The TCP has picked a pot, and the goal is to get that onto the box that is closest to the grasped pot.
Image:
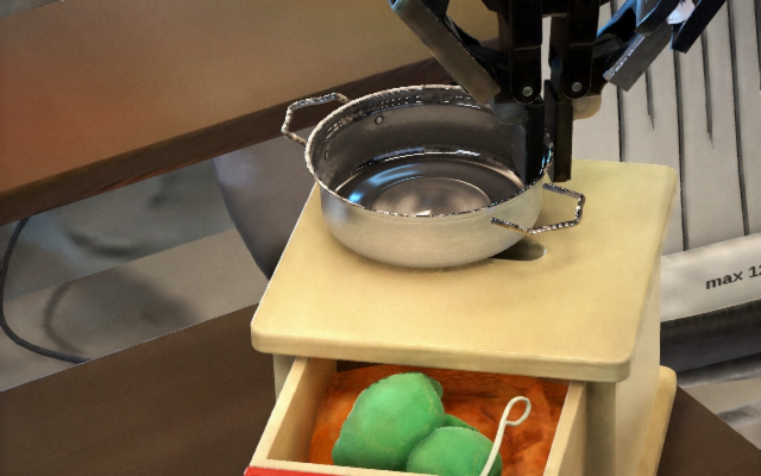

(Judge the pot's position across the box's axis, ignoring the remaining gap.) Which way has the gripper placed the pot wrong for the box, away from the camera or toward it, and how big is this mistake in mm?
Away from the camera, 22 mm.
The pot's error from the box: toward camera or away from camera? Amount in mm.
Away from camera, 22 mm.
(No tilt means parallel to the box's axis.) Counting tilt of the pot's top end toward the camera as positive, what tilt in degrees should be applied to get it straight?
-3°
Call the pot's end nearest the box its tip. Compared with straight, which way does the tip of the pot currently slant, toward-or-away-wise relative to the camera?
Away from the camera
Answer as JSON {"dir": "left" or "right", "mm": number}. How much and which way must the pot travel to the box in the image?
{"dir": "right", "mm": 16}
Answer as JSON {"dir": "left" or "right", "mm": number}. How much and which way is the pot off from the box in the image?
{"dir": "left", "mm": 16}
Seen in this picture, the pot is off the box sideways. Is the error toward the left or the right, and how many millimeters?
Toward the left, 16 mm
